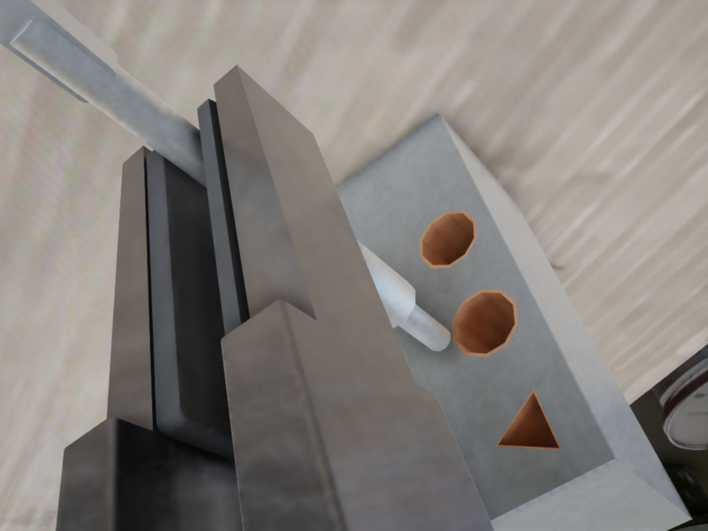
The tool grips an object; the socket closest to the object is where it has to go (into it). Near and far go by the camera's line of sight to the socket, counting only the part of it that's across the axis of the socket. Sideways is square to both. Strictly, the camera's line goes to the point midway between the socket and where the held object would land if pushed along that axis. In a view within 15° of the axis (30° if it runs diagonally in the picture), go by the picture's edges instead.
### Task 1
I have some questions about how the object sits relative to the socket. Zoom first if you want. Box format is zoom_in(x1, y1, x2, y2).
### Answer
zoom_in(370, 240, 570, 440)
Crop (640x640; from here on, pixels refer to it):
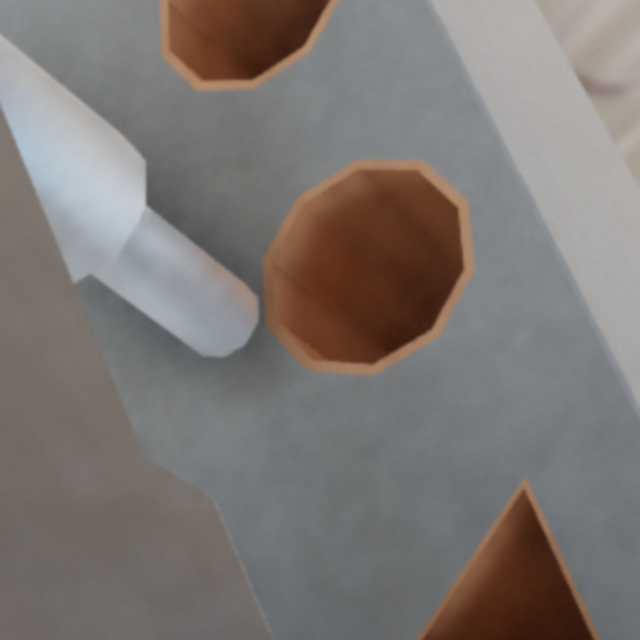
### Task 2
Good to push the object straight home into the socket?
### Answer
No. Move the object 7.6 mm toward the top of the picture. Then push it straight in.
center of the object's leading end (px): (223, 319)
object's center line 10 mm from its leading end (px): (128, 246)
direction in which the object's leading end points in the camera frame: [0.59, 0.46, 0.66]
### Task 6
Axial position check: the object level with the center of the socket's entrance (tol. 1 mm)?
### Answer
no
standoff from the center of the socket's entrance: 6.8 mm
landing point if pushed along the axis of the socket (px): (282, 363)
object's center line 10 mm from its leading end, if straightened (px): (128, 248)
